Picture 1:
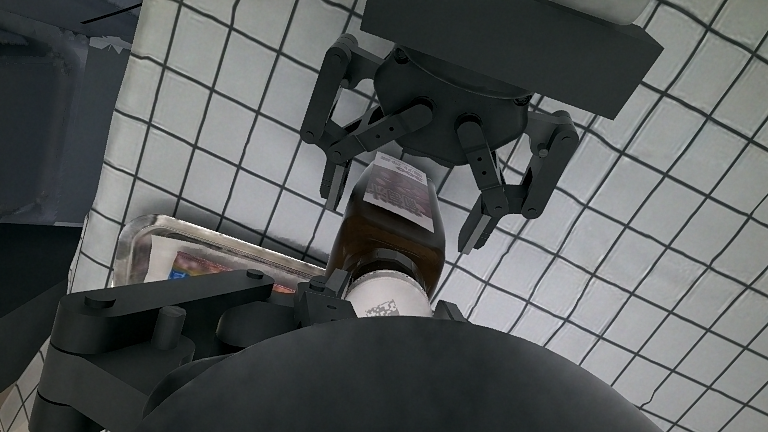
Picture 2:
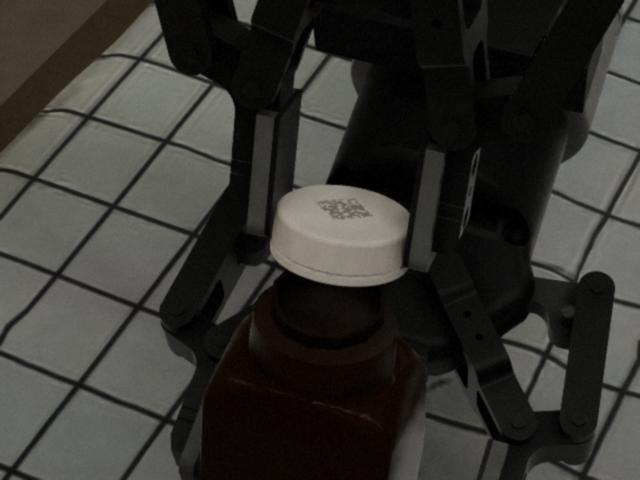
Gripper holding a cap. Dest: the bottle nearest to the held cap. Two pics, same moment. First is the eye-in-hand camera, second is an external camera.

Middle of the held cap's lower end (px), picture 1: (385, 315)
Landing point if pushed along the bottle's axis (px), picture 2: (336, 301)
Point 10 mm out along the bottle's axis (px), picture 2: (330, 270)
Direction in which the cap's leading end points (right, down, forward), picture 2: [-0.12, 0.90, 0.43]
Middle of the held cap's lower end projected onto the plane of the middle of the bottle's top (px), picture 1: (387, 293)
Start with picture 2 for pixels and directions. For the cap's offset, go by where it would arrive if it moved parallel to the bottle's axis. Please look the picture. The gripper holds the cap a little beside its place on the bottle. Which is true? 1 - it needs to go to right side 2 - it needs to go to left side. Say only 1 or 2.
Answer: 2
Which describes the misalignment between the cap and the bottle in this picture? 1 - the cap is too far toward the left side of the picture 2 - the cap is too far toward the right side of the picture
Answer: 2
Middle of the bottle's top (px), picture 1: (383, 289)
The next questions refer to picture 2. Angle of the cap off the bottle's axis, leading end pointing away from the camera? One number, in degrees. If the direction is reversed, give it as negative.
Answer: -17
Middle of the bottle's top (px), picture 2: (328, 296)
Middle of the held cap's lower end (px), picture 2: (339, 254)
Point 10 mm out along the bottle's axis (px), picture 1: (381, 300)
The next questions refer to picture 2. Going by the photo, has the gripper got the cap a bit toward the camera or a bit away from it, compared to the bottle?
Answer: A bit toward the camera, 1.9 mm.
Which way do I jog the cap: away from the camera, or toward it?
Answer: away
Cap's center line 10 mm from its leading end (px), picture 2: (344, 221)
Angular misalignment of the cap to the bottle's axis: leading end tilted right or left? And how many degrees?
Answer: 4 deg left
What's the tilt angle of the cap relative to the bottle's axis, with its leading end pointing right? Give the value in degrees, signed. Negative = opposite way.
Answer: -4
